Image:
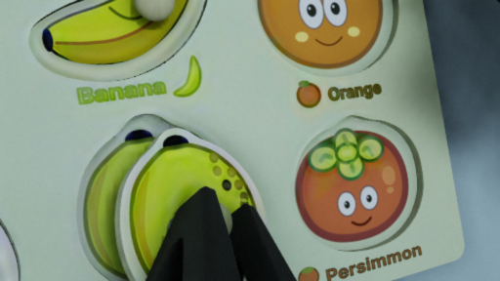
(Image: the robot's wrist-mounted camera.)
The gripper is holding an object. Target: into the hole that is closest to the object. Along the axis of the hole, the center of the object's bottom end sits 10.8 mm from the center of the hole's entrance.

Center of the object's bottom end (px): (193, 226)
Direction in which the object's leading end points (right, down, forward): [-0.58, 0.28, 0.77]
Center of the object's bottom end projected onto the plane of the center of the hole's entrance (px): (184, 223)
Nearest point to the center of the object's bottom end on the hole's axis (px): (168, 211)
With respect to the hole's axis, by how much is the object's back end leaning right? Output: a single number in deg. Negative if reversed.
15
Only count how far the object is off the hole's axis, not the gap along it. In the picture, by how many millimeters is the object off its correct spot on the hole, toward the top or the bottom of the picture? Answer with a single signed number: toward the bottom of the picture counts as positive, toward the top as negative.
+4.6 mm
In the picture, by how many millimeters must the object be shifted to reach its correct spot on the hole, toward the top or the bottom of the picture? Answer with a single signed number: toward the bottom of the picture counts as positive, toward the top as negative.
-4.6 mm
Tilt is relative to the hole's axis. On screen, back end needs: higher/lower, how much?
Lower, 13°
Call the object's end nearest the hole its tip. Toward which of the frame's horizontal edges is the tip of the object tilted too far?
Toward the bottom edge
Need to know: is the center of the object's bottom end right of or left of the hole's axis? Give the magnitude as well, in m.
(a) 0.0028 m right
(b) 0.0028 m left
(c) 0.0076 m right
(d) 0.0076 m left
c
